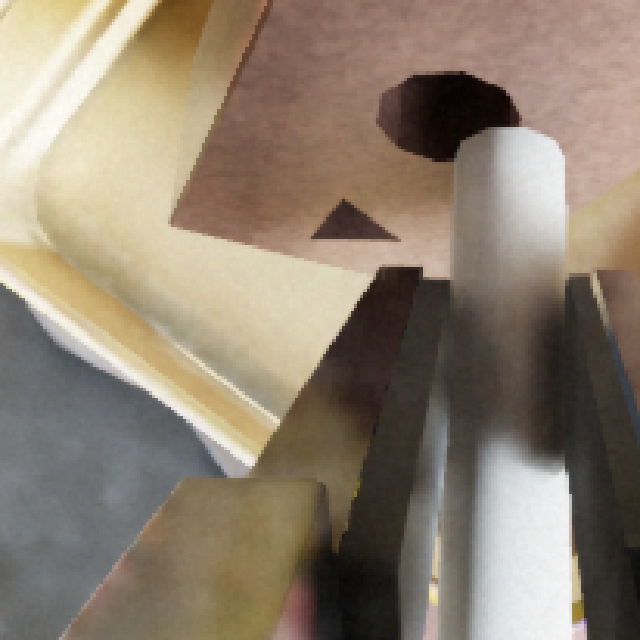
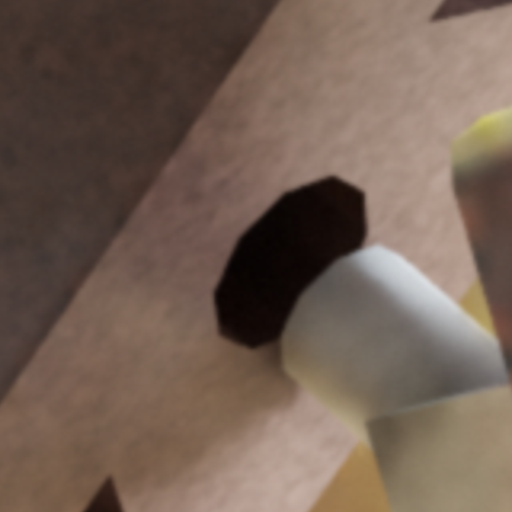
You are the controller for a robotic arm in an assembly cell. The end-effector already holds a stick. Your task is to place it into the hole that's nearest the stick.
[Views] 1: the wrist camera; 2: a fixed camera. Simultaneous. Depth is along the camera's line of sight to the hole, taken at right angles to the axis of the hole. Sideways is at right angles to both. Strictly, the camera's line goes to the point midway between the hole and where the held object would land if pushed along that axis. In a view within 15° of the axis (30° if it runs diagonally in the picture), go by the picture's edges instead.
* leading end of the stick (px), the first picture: [509, 160]
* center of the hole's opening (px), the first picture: [448, 120]
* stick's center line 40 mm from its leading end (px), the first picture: [504, 525]
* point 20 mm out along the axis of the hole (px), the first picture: [445, 298]
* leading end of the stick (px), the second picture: [342, 313]
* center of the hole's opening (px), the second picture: [291, 263]
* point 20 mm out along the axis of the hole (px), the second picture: [472, 415]
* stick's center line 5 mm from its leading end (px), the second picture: [384, 350]
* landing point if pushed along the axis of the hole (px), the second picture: [336, 308]
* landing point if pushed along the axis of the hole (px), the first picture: [509, 154]
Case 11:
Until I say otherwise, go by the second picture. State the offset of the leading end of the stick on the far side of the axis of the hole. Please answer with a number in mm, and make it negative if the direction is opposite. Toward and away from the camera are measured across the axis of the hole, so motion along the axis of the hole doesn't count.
8.7
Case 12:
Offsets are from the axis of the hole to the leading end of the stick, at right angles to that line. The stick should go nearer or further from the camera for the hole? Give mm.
Nearer, 8.7 mm.
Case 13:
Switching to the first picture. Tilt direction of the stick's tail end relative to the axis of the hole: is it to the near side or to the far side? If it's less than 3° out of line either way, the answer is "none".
none
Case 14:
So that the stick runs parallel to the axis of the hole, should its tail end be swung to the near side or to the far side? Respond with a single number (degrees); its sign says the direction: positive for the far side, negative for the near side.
-1
